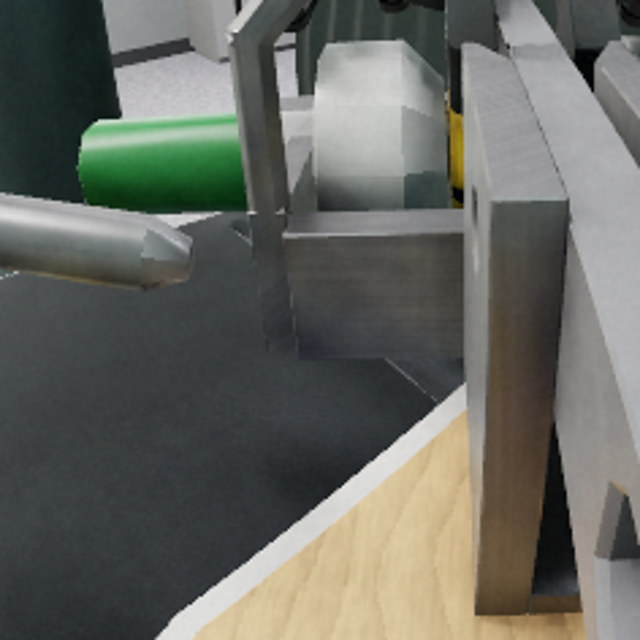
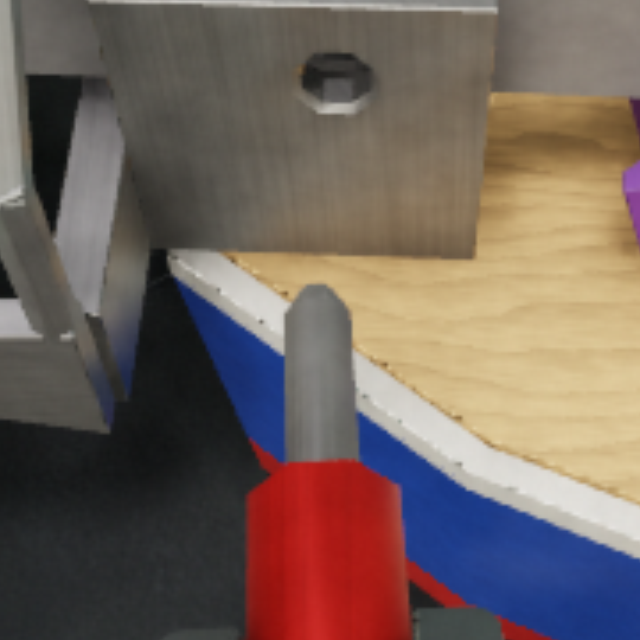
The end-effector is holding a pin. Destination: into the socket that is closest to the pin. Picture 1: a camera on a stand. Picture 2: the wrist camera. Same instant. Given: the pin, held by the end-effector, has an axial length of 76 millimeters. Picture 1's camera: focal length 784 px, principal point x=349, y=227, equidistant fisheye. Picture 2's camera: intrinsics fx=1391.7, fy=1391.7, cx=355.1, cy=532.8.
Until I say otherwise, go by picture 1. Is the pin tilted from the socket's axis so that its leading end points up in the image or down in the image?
Down
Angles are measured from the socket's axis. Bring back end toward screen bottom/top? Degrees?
Toward screen bottom, 9°
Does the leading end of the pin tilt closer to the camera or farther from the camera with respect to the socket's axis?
Farther
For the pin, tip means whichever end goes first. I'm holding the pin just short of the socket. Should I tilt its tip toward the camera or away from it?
Toward the camera.
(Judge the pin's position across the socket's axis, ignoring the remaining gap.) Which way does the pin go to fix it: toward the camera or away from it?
Toward the camera, 1 mm.
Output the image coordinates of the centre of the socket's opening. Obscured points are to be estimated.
x=476, y=236
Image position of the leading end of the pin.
x=192, y=259
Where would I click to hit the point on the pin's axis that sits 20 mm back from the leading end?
x=22, y=234
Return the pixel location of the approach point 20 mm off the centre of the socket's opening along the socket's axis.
x=285, y=241
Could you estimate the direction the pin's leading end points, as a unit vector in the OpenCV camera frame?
[0.99, 0.14, 0.09]
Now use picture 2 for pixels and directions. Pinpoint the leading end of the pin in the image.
x=316, y=294
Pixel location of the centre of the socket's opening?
x=336, y=83
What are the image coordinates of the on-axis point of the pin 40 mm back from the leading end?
x=326, y=557
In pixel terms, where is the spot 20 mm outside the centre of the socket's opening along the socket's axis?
x=325, y=210
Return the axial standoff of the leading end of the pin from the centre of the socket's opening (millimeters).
31 mm
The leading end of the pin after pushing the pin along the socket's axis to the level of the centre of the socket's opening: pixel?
x=334, y=95
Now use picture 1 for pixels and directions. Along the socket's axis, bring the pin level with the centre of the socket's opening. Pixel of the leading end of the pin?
x=476, y=254
